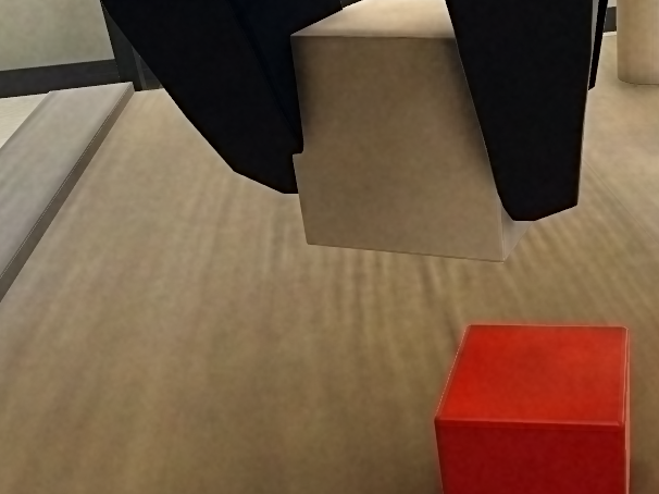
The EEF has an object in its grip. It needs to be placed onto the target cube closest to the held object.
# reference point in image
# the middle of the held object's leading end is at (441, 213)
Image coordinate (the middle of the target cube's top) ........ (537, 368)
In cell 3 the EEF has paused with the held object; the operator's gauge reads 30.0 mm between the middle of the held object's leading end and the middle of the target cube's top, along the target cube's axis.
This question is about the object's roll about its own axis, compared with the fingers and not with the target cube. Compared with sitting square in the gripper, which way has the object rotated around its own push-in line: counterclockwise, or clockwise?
It has rotated clockwise, by 5.6 degrees.

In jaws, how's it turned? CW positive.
+5.6°

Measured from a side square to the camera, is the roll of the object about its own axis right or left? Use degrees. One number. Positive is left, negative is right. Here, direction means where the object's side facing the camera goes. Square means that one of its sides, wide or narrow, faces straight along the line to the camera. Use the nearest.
23.9

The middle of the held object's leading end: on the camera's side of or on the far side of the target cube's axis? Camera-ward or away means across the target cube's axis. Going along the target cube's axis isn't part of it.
camera's side

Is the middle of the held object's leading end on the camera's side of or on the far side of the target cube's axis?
camera's side

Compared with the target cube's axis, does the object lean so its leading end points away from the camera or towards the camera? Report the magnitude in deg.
0.9 degrees towards

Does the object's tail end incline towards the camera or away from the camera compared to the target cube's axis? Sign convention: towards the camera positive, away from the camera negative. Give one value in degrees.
-0.9

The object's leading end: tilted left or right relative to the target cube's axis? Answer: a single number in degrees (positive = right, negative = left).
-0.7

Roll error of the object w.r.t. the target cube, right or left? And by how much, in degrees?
9.9 degrees left

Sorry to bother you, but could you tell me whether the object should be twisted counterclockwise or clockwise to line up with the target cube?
Counterclockwise

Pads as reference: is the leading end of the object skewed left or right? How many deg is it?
0.0 degrees

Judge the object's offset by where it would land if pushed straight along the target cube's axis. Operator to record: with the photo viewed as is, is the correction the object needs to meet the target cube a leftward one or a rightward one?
Rightward

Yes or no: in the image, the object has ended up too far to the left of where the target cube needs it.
Yes
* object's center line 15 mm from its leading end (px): (432, 113)
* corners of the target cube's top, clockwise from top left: (465, 321), (629, 324), (625, 425), (430, 419)
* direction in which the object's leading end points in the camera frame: [0.05, 0.91, 0.41]
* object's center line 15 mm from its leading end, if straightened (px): (431, 113)
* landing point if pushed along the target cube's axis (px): (460, 385)
